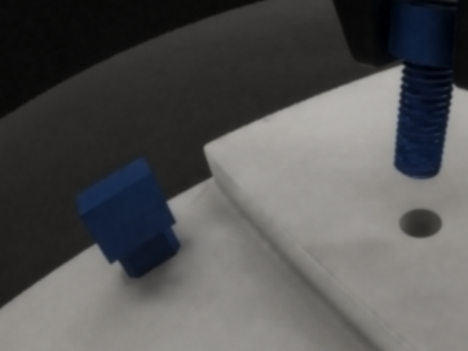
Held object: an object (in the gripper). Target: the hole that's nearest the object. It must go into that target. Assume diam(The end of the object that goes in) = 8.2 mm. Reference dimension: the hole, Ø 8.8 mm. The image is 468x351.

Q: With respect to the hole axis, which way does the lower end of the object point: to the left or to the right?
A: left
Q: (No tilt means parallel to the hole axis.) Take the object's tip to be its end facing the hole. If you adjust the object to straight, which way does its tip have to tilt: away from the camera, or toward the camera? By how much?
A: Away from the camera, 2 degrees
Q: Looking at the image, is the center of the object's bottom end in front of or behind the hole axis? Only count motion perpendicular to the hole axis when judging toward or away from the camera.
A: in front
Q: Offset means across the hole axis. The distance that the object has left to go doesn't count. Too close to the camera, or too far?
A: Too close.
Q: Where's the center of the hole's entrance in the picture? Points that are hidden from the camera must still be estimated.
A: [420, 222]
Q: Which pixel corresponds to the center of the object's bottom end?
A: [417, 167]
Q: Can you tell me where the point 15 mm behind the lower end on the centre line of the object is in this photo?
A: [426, 86]
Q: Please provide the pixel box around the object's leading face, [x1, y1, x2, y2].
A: [393, 155, 440, 180]
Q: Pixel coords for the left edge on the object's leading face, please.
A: [393, 165]
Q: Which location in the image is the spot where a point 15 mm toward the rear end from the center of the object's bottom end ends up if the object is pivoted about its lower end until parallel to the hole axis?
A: [416, 87]
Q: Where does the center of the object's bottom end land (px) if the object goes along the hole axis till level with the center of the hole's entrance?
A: [417, 238]
